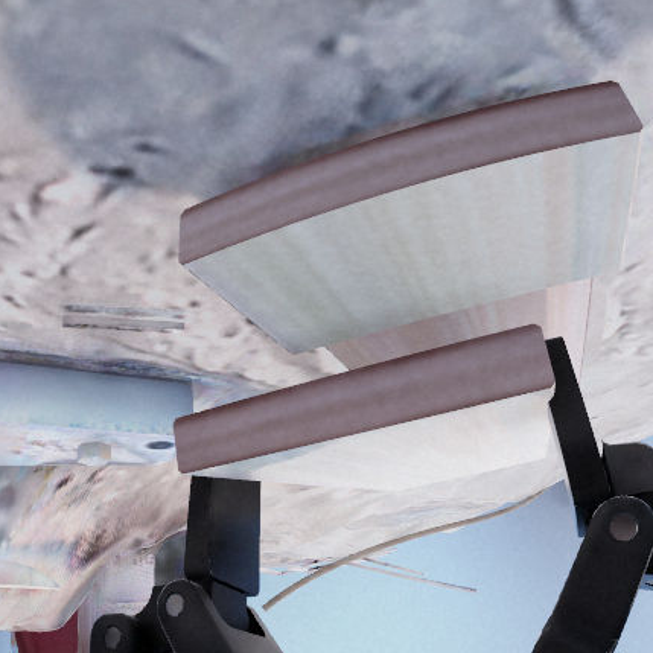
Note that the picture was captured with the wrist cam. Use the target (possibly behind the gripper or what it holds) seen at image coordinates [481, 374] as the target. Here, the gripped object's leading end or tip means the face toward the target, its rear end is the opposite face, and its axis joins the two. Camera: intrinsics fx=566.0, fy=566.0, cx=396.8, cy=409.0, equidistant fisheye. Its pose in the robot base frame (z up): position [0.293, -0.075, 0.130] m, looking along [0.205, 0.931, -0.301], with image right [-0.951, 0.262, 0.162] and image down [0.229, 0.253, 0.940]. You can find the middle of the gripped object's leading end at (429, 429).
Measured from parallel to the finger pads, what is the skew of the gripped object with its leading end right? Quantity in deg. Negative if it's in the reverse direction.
0
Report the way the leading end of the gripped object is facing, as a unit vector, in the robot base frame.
[0.00, -0.10, -0.99]
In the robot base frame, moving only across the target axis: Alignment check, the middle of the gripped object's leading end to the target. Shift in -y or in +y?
+y
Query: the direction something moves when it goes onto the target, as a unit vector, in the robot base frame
[0.00, 0.00, -1.00]
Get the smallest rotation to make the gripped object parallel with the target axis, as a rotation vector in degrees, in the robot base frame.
[6, 0, 0]
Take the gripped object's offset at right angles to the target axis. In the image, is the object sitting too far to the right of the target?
No
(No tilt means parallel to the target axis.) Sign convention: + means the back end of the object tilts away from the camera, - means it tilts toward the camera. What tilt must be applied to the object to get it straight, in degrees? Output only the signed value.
-6
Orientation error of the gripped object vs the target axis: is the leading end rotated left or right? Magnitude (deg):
Left, 1°
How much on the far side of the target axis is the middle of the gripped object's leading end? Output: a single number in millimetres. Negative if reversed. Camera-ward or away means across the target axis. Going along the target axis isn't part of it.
-5.3
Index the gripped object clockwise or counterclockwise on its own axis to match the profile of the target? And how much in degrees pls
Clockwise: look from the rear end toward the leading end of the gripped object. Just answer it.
0°
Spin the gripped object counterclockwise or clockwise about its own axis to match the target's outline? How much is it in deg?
0°
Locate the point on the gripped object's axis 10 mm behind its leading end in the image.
(435, 458)
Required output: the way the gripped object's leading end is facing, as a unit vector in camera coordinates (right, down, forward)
[-0.19, -0.96, 0.20]
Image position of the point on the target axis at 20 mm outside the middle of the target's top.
(493, 428)
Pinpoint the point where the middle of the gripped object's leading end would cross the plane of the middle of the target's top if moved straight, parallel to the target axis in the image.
(420, 382)
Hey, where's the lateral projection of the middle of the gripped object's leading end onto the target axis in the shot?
(491, 421)
